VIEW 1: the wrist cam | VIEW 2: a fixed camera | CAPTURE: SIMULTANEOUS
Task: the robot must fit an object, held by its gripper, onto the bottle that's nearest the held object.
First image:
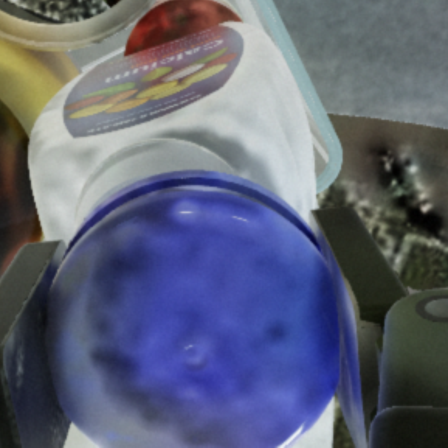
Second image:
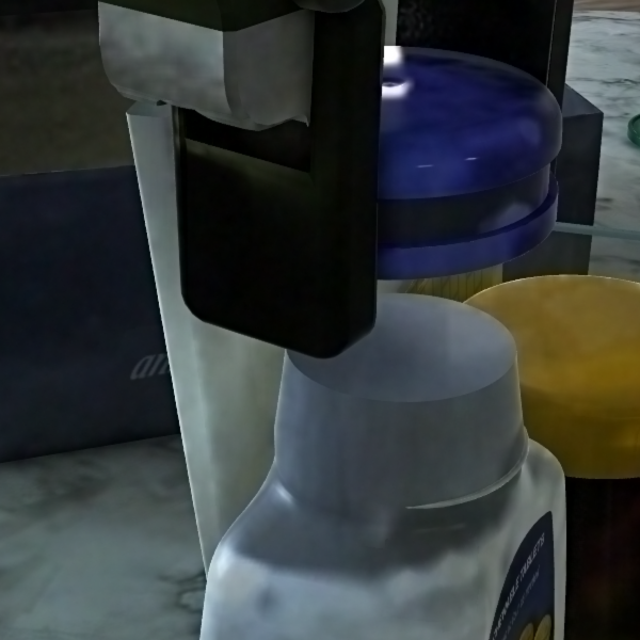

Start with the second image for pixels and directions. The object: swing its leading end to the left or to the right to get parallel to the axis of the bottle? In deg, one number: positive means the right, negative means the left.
-0.5
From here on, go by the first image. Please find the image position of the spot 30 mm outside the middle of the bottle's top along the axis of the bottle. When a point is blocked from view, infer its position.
[155, 344]
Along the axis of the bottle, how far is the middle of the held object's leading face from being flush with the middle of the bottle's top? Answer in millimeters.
20.7 mm
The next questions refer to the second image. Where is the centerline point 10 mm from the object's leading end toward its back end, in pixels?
[389, 130]
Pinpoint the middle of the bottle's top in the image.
[401, 342]
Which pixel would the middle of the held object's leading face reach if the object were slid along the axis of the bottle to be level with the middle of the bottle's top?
[386, 361]
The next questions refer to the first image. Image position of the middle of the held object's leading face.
[194, 301]
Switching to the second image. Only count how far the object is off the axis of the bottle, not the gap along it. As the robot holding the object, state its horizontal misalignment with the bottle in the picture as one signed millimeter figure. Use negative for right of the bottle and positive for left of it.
+1.8 mm
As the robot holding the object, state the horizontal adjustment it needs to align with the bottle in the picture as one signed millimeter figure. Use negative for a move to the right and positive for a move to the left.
-1.8 mm
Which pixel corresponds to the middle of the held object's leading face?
[388, 210]
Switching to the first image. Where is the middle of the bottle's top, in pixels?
[163, 259]
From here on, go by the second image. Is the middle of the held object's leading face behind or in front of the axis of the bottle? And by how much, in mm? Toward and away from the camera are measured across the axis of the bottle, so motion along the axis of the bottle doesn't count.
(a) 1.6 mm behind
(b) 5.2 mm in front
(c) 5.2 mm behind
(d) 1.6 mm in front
b
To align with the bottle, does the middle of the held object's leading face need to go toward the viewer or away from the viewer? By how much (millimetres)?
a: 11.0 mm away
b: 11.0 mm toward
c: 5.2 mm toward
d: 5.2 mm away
d
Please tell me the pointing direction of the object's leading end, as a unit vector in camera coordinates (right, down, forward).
[-0.01, 0.87, 0.49]
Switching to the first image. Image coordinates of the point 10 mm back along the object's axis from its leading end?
[194, 335]
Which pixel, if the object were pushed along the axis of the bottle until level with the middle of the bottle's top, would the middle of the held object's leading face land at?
[193, 249]
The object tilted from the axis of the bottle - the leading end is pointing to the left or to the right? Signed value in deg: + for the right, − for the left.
0.2
